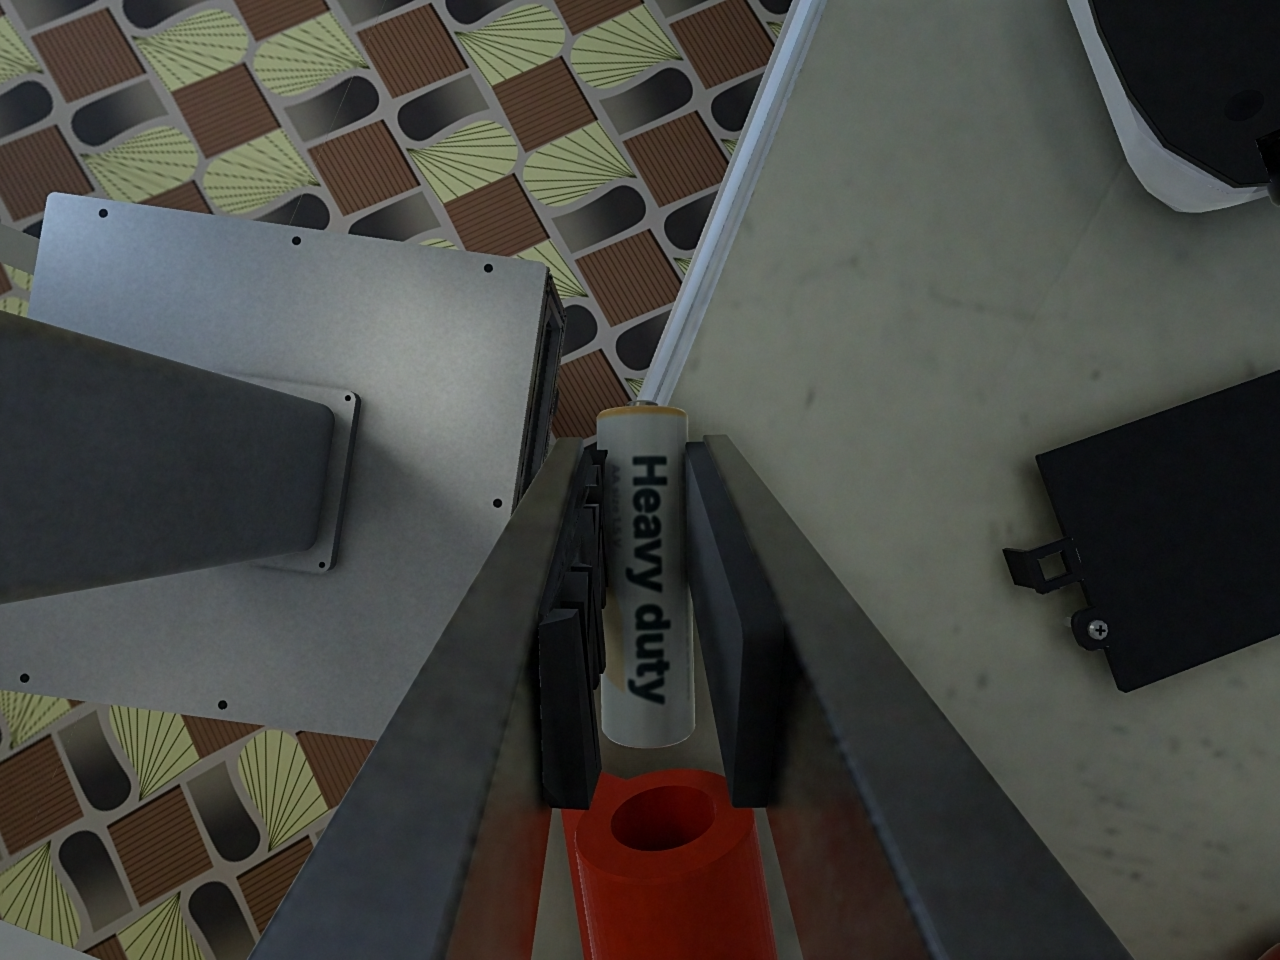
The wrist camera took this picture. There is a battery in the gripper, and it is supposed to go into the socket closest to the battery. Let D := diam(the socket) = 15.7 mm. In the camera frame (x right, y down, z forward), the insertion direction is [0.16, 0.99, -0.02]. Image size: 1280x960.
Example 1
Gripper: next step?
Tilt the battery's rear end 8° left, pivoting on its leading end. Shift the battery 3 mm to the near side. Then slide it straight in.

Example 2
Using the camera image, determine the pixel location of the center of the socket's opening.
(663, 815)

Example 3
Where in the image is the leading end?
(648, 731)

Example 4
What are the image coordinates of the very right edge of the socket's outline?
(715, 805)

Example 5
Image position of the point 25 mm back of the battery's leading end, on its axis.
(645, 566)

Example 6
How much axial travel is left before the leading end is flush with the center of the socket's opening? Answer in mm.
11 mm

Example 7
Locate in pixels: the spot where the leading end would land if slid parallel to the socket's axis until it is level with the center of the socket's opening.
(660, 805)

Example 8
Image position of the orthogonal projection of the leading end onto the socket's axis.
(650, 738)

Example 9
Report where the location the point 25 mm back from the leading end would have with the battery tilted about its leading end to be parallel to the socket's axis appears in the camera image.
(622, 568)

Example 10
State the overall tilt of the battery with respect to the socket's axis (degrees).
8
